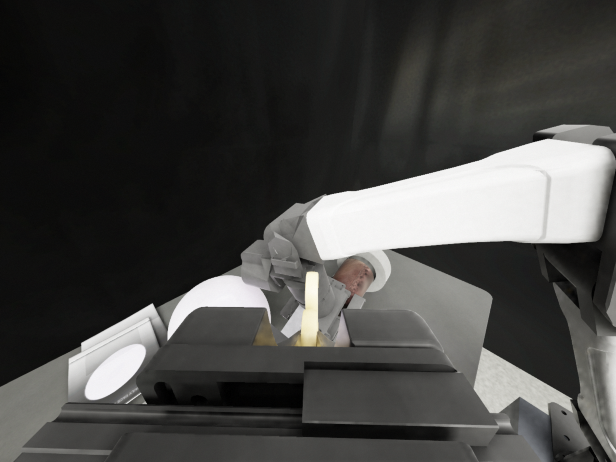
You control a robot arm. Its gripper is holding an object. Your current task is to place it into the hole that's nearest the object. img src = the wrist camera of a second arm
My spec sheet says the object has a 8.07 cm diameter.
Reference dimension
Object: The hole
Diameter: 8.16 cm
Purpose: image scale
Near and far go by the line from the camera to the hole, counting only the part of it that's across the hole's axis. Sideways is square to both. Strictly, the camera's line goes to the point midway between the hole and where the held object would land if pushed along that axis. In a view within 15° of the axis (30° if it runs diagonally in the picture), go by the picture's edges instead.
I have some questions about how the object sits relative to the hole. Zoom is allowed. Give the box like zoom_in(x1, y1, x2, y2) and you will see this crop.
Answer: zoom_in(300, 240, 400, 340)
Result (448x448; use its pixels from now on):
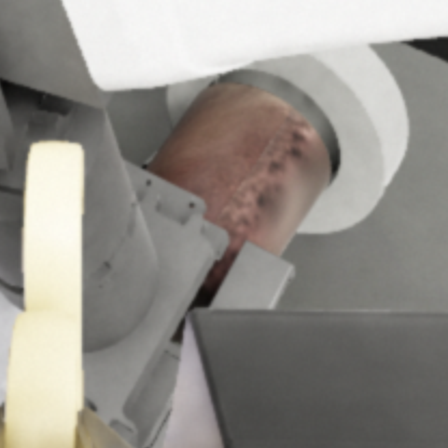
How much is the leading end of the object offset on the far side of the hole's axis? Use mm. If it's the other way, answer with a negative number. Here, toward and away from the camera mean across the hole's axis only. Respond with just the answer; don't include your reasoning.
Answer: -3.2
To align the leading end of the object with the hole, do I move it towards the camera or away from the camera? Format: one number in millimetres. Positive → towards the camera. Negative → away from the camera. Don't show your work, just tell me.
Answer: -3.2
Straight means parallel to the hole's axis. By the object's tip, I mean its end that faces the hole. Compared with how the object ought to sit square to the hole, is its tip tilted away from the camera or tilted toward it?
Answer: Toward it
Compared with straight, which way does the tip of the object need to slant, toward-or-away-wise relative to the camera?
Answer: Away from the camera
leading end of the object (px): (258, 142)
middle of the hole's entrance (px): (266, 135)
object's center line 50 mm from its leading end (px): (214, 206)
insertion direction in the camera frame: [0.62, -0.40, 0.68]
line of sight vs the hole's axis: 44°
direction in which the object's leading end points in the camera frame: [0.60, -0.51, 0.61]
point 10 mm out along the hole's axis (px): (258, 145)
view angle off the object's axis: 51°
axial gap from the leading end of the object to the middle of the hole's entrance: 12.1 mm
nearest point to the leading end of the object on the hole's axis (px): (257, 147)
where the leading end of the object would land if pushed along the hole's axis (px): (267, 130)
